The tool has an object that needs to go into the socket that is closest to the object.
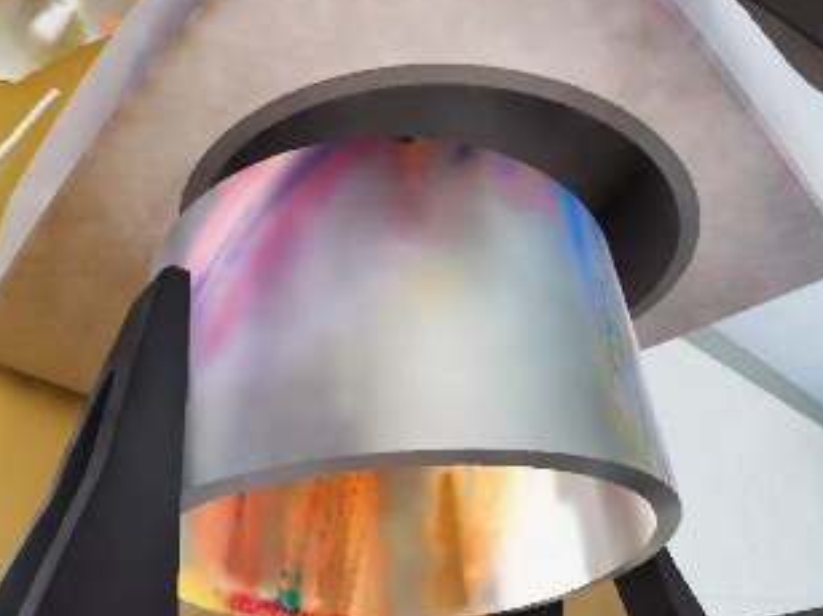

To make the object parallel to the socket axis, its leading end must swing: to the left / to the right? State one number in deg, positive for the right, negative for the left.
5
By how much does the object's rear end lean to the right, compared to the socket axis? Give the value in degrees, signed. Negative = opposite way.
5
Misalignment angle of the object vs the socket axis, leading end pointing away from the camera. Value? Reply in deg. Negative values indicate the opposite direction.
7
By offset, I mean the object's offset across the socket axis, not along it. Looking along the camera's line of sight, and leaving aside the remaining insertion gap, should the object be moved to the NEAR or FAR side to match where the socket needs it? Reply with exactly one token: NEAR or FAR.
NEAR
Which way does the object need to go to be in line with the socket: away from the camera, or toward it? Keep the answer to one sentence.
It needs to go toward the camera.
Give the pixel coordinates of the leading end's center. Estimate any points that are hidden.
(382, 317)
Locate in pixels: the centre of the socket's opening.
(439, 261)
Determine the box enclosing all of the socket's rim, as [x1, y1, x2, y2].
[199, 83, 680, 364]
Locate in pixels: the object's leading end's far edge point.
(388, 426)
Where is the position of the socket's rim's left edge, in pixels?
(204, 259)
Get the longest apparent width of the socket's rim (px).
481 px
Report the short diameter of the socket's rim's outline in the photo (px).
281 px
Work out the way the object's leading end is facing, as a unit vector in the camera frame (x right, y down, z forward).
[-0.12, -0.81, 0.57]
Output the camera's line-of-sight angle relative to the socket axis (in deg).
57°
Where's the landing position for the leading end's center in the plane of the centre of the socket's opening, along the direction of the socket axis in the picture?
(383, 283)
